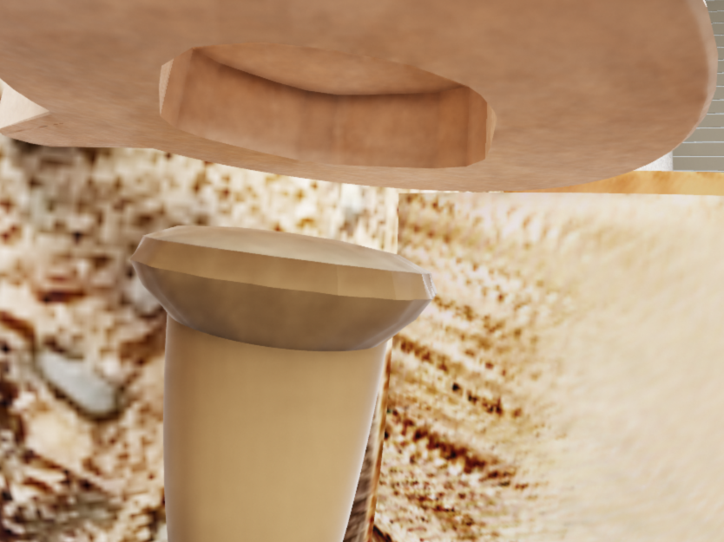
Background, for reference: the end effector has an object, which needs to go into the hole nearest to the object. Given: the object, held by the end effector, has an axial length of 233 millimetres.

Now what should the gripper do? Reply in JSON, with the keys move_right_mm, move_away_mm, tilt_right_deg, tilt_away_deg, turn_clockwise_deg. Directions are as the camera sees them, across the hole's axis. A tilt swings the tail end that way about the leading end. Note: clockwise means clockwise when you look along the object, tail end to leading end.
{"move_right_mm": 3.3, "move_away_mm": -4.1, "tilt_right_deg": 0, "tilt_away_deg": 1, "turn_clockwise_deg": 0}
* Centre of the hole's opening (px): [324, 129]
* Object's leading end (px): [289, 232]
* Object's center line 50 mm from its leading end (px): [257, 500]
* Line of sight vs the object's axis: 87 degrees
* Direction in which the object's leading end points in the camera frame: [0.13, -0.99, 0.08]
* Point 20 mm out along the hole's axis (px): [308, 256]
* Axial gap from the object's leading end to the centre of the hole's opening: 16.7 mm
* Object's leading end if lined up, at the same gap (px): [310, 234]
